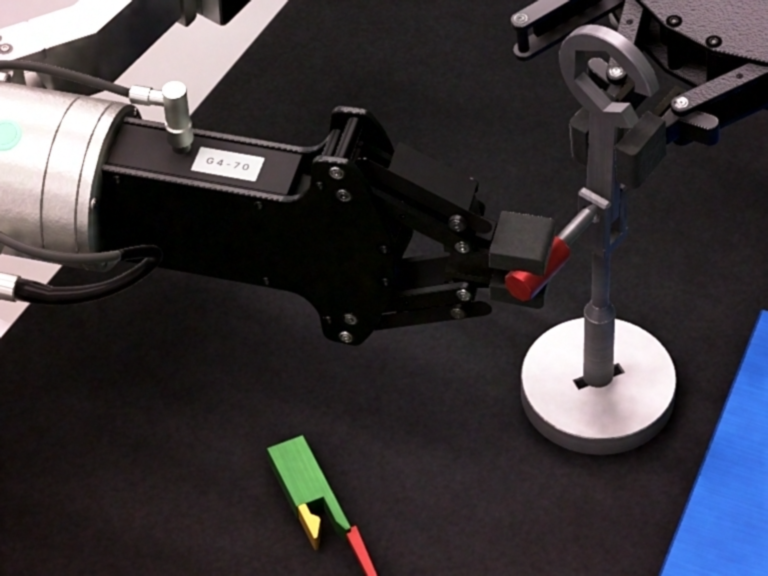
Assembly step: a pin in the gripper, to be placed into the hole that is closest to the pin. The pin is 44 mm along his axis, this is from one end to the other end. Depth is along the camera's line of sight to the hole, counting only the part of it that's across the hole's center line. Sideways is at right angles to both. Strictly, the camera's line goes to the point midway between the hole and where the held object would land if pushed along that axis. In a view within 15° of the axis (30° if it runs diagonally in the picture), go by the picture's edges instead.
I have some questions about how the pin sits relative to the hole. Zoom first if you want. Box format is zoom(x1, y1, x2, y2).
zoom(520, 150, 640, 270)
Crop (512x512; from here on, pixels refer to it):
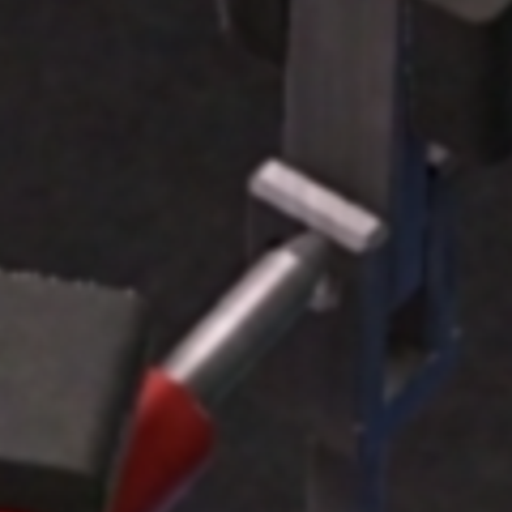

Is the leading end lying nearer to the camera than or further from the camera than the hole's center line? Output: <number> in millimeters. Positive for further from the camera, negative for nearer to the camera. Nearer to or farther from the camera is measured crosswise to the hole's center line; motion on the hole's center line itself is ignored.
-7.8

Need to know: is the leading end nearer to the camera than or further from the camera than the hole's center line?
nearer

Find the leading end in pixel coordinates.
(321, 243)

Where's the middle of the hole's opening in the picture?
(304, 272)

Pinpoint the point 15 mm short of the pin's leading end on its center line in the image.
(209, 360)

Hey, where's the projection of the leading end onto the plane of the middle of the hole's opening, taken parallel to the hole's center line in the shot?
(337, 228)

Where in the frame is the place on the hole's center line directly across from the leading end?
(288, 287)
